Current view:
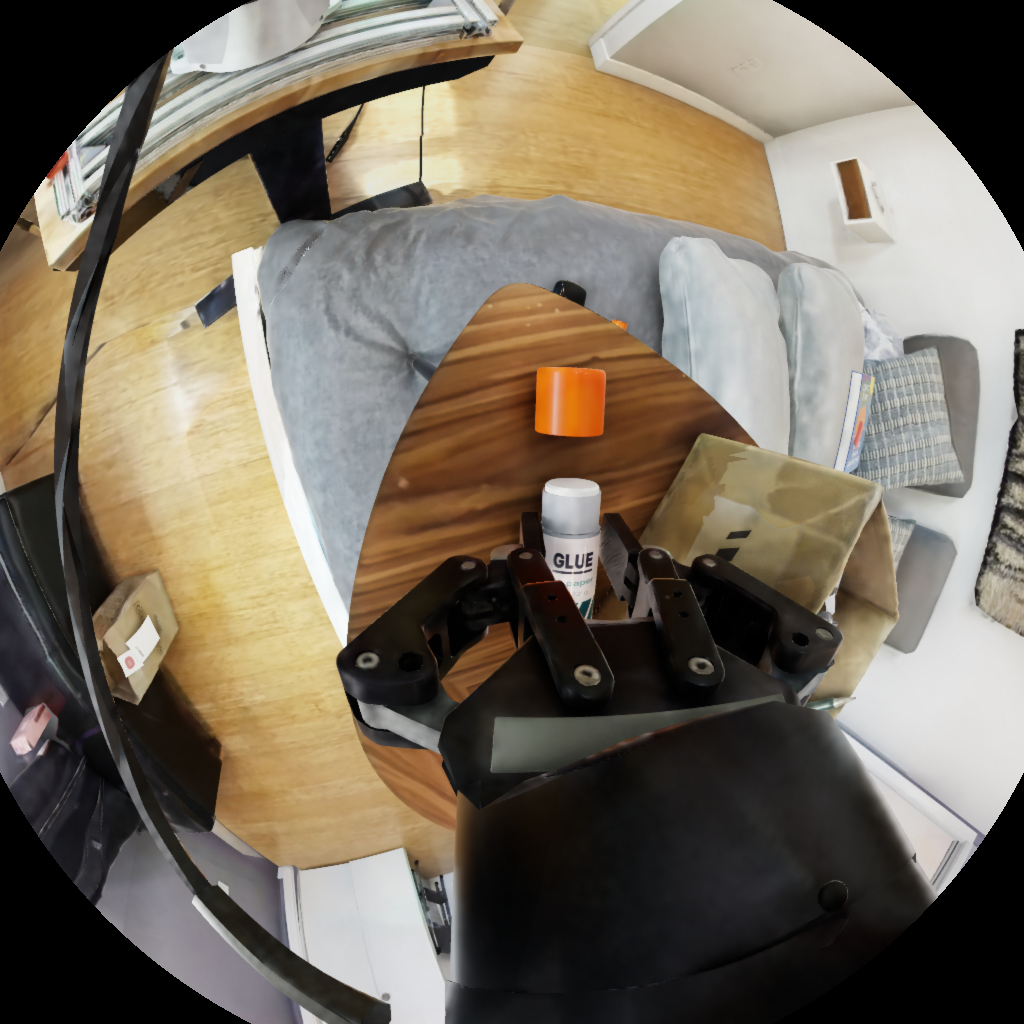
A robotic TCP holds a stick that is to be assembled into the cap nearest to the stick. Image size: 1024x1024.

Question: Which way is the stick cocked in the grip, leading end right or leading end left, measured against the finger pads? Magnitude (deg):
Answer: left, 1 degree
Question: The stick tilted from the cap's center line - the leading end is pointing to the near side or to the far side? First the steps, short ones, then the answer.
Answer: Leading end at (572, 482)
30 mm back along its center line: (568, 550)
If it were straight, that would be at (567, 549)
The difference has a component of 1.2 px to the near side
At about 0.94 px/mm, that's 1.2 / 0.94 = 1.3 mm
Its rear end leans asin(1.3 / 30) = 2° that way, so its leading end points to the far side
=> far side
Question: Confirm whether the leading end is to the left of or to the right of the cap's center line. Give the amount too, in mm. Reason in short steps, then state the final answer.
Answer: Leading end at (572, 482), cap at (569, 431)
Gap along the axis ≈ 21.2 mm
Pushed straight in, it lands at (575, 431)
Its miss has a component of 5.9 px right
Scale that way ≈ 2.5 px/mm
Offset = 5.9 / 2.5 = 2.4 mm
=> right, 2.4 mm
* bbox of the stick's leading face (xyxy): [545, 477, 599, 488]
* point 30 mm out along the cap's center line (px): (565, 503)
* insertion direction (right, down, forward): [0.01, -0.94, -0.33]
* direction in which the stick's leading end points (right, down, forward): [0.01, -0.96, -0.29]
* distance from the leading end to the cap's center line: 2.5 mm
